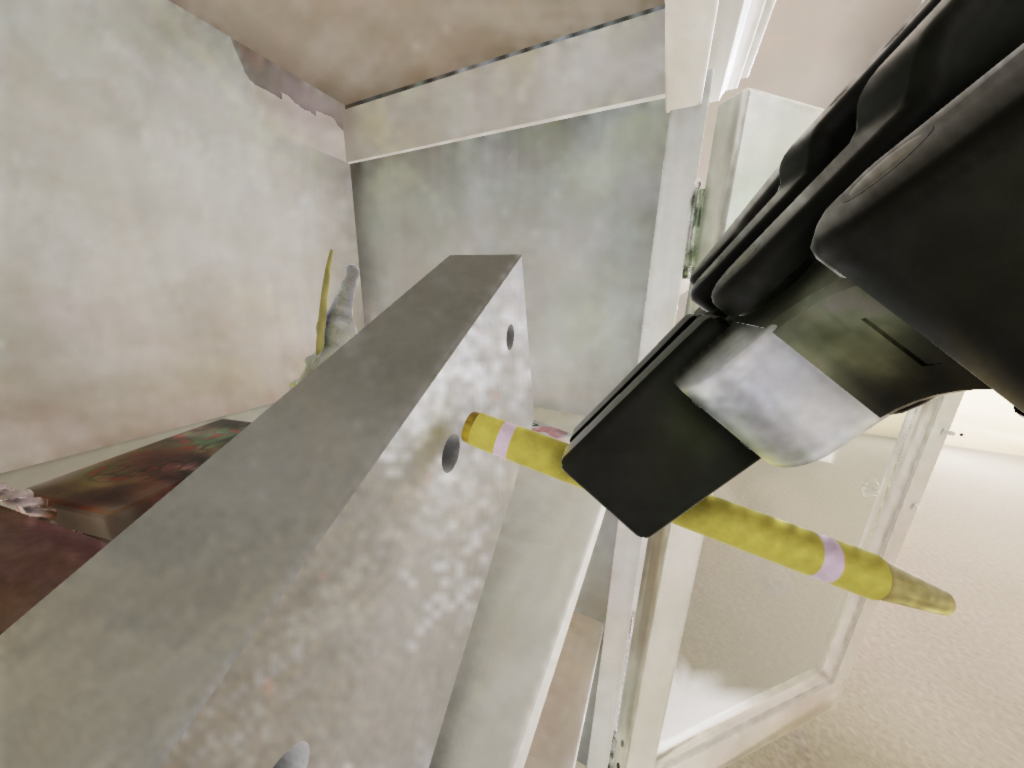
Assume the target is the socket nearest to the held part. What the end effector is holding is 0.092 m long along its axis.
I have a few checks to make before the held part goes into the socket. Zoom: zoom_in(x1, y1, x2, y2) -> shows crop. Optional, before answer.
zoom_in(410, 340, 560, 490)
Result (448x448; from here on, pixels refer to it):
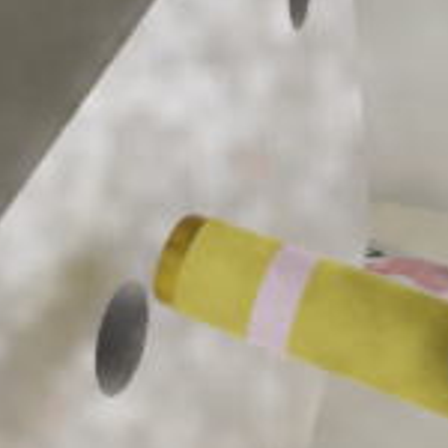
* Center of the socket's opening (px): (123, 337)
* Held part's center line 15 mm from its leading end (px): (353, 323)
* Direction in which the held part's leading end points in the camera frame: [-0.93, -0.31, 0.22]
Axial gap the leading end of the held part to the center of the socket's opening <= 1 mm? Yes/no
No
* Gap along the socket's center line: 0.0044 m
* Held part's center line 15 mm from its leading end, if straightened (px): (360, 282)
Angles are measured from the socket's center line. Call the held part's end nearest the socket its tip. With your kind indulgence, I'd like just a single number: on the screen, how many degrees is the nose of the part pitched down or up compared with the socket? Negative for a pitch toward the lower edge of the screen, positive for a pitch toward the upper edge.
+12°
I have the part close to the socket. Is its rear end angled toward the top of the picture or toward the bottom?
Bottom
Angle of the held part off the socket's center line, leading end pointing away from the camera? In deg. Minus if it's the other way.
-5
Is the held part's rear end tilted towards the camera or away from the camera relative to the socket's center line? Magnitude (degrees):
Away, 5°
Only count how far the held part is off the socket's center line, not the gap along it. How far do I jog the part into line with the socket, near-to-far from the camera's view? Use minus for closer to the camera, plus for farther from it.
+3.4 mm
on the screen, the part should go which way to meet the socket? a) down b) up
a
